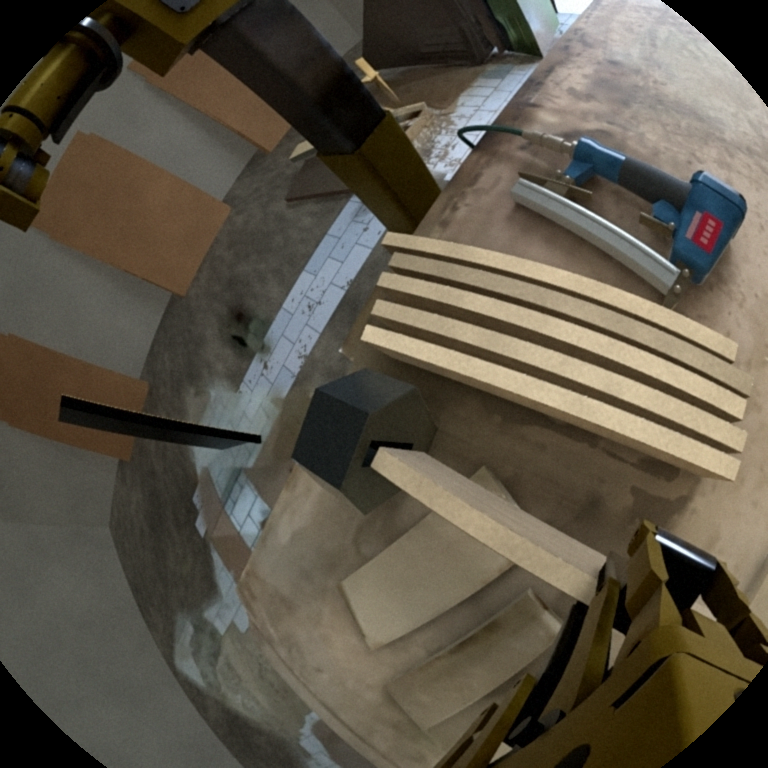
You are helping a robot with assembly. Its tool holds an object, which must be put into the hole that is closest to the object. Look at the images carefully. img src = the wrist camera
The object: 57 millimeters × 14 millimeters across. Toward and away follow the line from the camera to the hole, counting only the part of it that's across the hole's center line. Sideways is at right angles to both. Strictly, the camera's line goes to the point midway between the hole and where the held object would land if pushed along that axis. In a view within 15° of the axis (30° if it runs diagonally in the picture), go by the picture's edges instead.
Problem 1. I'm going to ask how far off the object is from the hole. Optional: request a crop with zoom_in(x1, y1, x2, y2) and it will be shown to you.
zoom_in(210, 240, 630, 660)
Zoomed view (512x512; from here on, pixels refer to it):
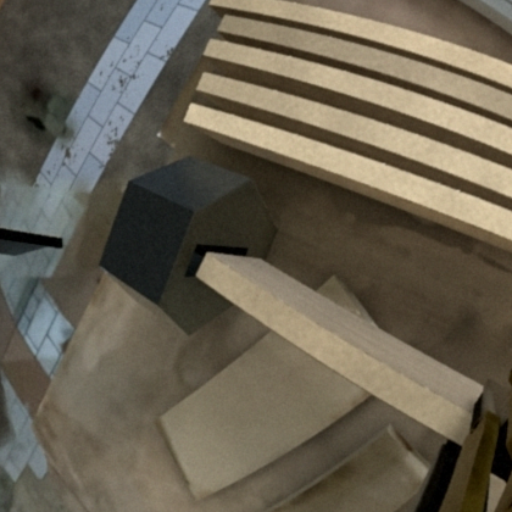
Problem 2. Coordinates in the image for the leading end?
(230, 266)
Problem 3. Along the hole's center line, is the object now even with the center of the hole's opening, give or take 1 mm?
no
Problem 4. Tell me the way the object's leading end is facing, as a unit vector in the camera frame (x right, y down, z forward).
[-0.71, -0.37, 0.60]
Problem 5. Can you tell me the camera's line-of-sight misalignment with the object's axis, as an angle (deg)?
62.1
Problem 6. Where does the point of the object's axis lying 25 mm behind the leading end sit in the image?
(266, 289)
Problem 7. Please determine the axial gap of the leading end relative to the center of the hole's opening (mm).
7.3
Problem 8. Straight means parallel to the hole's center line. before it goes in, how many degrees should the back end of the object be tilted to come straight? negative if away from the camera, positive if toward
-3.9°
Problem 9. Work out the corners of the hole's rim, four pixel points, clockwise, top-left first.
(196, 244), (248, 248), (238, 274), (184, 277)
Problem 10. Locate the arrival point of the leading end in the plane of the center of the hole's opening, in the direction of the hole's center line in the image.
(219, 261)
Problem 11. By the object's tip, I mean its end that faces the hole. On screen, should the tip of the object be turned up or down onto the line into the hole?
down
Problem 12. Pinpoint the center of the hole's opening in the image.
(220, 261)
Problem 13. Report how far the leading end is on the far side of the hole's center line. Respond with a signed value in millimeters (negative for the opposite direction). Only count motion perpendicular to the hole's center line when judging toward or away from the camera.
-0.2
